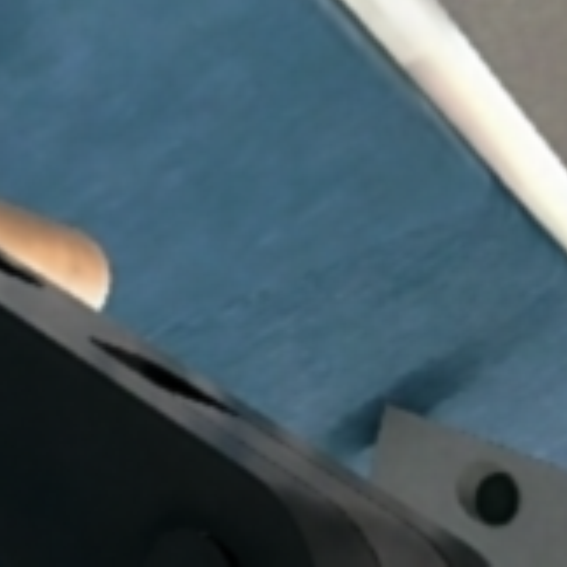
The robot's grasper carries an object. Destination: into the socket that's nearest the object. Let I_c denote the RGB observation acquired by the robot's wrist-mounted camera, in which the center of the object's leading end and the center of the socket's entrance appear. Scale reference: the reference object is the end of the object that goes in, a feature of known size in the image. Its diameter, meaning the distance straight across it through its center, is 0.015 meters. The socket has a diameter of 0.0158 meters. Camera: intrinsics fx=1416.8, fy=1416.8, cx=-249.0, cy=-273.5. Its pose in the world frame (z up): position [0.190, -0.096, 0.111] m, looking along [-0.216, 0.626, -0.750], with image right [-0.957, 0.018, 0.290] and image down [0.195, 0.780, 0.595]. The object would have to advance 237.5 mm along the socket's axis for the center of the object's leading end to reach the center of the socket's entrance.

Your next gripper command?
Tilt the object's back end 8.4° right, pivoting on its leading end. Shift the object 3.0 mm right and 4.1 mm up in the image. Then guide it straight in.

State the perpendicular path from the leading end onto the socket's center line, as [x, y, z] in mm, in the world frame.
[-3.4, -2.6, -2.8]

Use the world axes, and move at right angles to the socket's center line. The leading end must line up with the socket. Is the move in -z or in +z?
-z

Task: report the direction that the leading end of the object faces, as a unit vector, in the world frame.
[-0.71, 0.70, 0.05]

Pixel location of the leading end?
(81, 282)

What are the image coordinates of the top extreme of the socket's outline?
(478, 460)

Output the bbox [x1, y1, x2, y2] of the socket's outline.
[456, 460, 519, 527]

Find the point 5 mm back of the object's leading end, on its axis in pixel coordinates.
(63, 275)

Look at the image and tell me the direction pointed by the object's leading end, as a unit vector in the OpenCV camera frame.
[0.70, 0.44, 0.56]

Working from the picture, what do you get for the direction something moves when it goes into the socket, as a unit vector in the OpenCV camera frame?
[0.59, 0.50, 0.63]

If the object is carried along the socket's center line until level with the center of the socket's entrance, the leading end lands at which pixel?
(480, 511)
